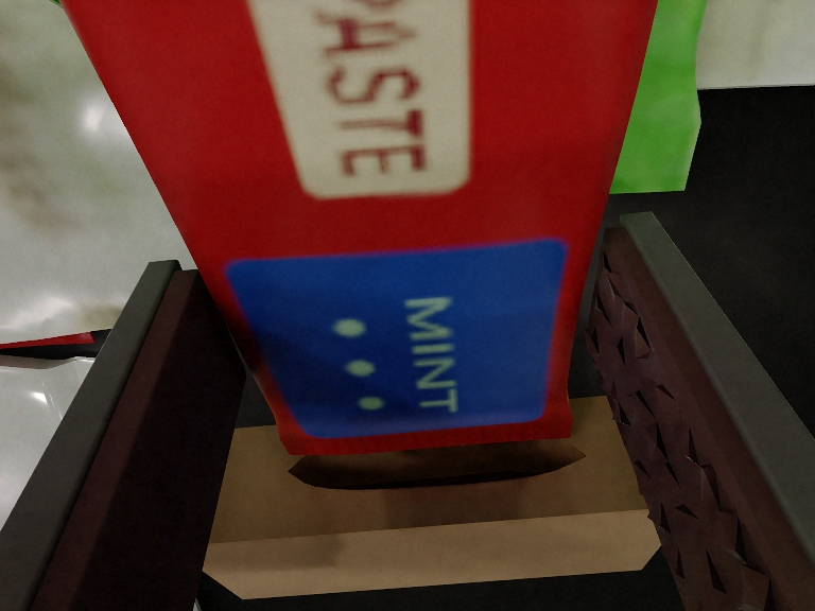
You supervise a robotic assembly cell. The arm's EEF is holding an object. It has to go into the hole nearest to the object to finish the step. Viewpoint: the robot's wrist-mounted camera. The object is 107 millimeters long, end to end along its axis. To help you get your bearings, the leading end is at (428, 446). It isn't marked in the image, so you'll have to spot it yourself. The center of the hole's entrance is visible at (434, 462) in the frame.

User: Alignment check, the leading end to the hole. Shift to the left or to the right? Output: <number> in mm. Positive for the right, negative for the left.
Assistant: 1

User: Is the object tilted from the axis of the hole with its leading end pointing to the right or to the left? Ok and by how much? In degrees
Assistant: 0°

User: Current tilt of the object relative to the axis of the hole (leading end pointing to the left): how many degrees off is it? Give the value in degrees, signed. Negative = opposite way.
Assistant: 0

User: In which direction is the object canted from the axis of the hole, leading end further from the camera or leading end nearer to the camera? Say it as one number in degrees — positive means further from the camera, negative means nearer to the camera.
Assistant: -1

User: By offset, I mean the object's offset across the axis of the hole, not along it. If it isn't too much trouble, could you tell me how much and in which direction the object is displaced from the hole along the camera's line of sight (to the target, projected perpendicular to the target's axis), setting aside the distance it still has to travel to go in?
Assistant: 2 mm away from the camera

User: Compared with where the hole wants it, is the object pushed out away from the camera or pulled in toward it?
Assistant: Pushed out
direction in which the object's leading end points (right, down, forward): [0.11, 0.63, 0.77]
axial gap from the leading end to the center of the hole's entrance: 2 mm
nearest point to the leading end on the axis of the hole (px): (433, 456)
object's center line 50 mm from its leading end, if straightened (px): (393, 237)
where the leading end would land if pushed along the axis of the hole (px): (429, 452)
